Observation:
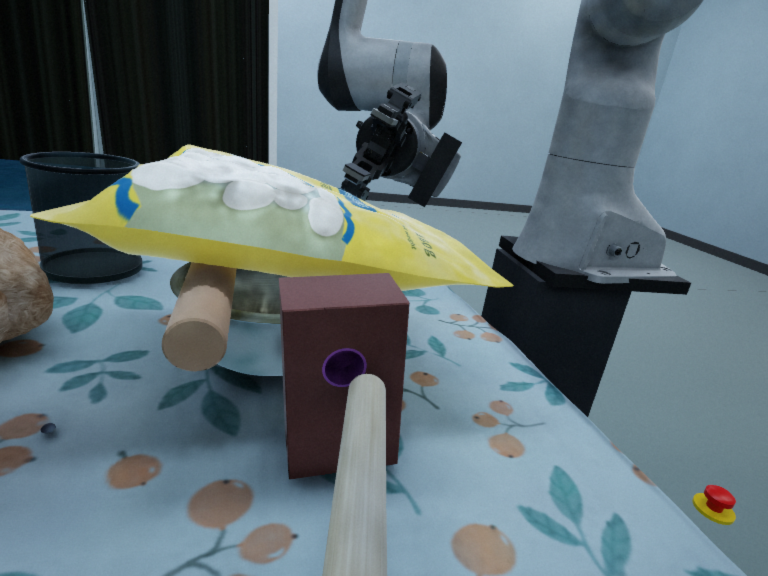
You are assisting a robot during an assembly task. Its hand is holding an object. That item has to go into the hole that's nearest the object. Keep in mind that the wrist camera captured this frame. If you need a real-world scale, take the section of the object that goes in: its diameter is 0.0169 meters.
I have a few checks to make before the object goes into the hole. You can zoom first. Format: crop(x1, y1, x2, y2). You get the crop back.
crop(280, 300, 500, 520)
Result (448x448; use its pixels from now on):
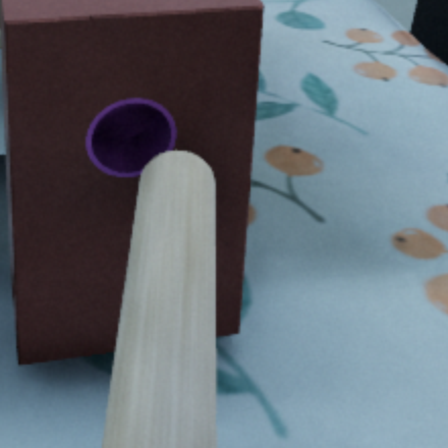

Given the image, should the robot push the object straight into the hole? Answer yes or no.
No. Swing the object's tail end 12° right and 10° farther from the camera, pivoting on its leading end. Shift the object 6.7 mm left and 6.1 mm closer to the camera. Then push it straight in.
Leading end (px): (177, 182)
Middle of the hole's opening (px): (131, 138)
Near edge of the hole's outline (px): (120, 105)
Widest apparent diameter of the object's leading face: 75 px
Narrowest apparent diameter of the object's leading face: 67 px
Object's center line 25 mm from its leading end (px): (173, 245)
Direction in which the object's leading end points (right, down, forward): [0.00, -0.29, 0.96]
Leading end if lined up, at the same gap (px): (141, 171)
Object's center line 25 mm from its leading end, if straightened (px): (203, 254)
